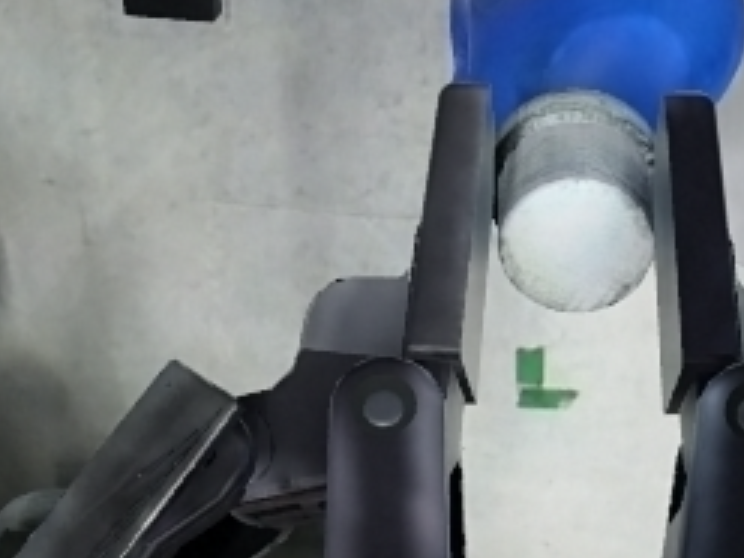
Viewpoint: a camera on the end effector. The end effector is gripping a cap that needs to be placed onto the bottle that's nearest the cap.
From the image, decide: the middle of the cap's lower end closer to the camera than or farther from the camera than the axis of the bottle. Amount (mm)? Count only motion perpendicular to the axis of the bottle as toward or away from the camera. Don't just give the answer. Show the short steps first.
Leading end at (574, 168), bottle at (602, 112)
Gap along the axis ≈ 20.5 mm
Pushed straight on, it lands at (571, 111)
Its miss has a component of 4.1 px closer to the camera
Scale that way ≈ 5.49 px/mm
Offset = 4.1 / 5.49 = 0.7 mm
Answer: closer, 0.7 mm
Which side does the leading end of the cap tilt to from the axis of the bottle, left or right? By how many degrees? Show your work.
Leading end at (574, 168)
20 mm back along its center line: (576, 232)
If it were straight, that would be at (579, 240)
The difference has a component of 2.0 px left
At about 7.83 px/mm, that's 2.0 / 7.83 = 0.3 mm
Its back end leans asin(0.3 / 20) = 1° that way, so its leading end points right
Answer: right, 1°
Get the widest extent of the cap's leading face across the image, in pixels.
174 px
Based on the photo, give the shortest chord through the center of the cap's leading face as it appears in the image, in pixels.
156 px
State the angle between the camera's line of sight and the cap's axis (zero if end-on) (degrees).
24°
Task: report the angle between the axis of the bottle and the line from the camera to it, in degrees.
25°
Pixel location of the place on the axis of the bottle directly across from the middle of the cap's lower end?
(609, 170)
